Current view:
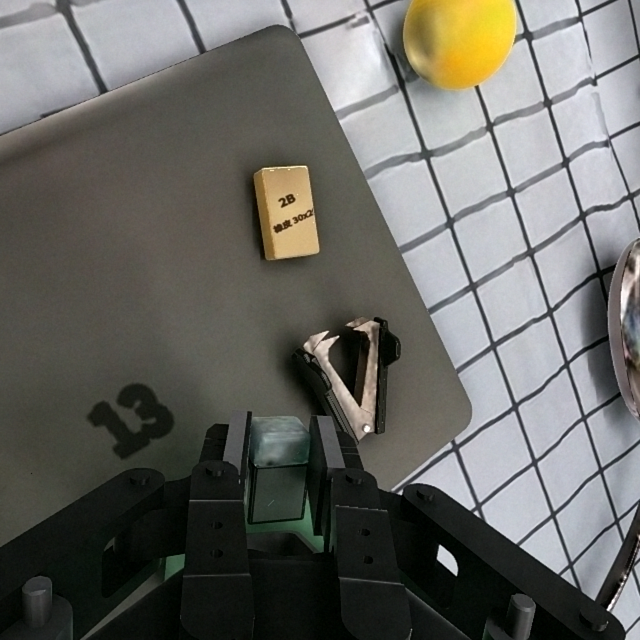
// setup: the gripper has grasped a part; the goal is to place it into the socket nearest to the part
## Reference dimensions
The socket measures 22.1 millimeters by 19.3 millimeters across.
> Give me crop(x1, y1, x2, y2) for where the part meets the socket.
crop(130, 380, 390, 640)
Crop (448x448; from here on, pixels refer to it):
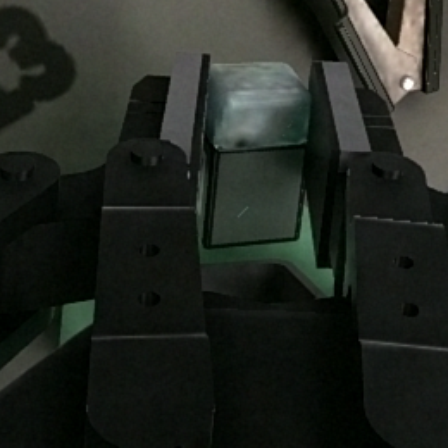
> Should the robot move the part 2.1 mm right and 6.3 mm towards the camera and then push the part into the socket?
Not yet. Swing the part's back end 13 deg away from the camera, pivoting on its leading end. Twist it 3 deg counterclockwise, as seen from its back end. Then make that move, and slide it straight in.
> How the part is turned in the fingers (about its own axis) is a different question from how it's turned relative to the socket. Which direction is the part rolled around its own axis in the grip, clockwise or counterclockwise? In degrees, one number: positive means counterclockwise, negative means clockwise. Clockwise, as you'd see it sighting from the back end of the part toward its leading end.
15
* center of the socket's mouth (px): (246, 283)
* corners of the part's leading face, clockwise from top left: (184, 205), (276, 198), (300, 243), (202, 252)
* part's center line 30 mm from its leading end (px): (256, 86)
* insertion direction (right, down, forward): [-0.09, 1.00, 0.00]
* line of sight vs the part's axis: 58 deg
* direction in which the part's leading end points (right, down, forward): [-0.12, 0.97, 0.23]
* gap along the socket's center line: 9.5 mm
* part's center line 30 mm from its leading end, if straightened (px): (255, 75)
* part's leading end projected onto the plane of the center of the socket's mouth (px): (237, 270)
